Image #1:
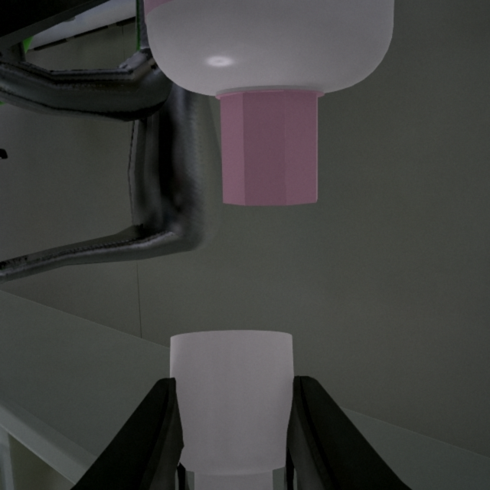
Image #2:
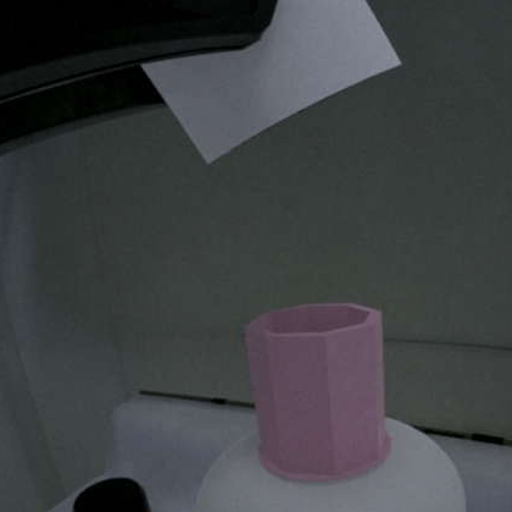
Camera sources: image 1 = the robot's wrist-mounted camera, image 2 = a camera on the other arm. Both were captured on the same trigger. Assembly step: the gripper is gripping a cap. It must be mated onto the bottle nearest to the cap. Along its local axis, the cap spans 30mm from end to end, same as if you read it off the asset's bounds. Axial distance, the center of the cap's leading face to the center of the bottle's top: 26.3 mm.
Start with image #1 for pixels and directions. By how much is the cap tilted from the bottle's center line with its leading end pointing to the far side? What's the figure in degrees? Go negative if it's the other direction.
26
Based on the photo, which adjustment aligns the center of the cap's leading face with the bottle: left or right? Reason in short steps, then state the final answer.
Leading end at [231, 337], bottle at [271, 201]
Gap along the axis ≈ 26.3 mm
Pushed straight on, it lands at [227, 203]
Its miss has a component of 44.2 px left
Scale that way ≈ 5.3 px/mm
Offset = 44.2 / 5.3 = 8.3 mm
=> right
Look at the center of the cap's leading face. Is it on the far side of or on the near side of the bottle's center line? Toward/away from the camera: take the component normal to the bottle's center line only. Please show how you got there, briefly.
Image #1: leading end at [231, 337], bottle at [271, 201]
Image #2: leading end at [302, 110], bottle at [312, 317]
Let g be the gap along the axis, d the offset away from image #1's camera, and s the offset to the right in image #1
s ≈ -8.3 mm
In image #1 it looks 26.4 mm out along the axis: 1.0 g - 0.09 d = 26.4
In image #2 it looks 0.9 mm across the axis (right is positive): 0.94 d - 0.34 s = 0.9
Solving: g = 26.2 mm, d = -2.0 mm
=> near side
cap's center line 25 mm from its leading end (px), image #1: [233, 475]
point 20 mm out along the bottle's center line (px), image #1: [273, 302]
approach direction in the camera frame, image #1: [-0.02, -0.99, -0.17]
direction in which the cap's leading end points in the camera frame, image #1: [-0.02, -0.96, 0.28]
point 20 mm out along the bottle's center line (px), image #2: [299, 168]
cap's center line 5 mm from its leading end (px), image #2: [279, 73]
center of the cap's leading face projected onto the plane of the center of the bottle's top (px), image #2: [321, 333]
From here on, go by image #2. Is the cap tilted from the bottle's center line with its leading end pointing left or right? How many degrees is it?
right, 24 degrees
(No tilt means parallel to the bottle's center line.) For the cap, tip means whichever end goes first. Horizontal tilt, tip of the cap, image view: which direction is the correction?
Left
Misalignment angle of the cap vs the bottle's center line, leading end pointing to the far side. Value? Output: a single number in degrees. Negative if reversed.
9
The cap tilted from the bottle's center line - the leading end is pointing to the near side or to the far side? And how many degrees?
far side, 9 degrees
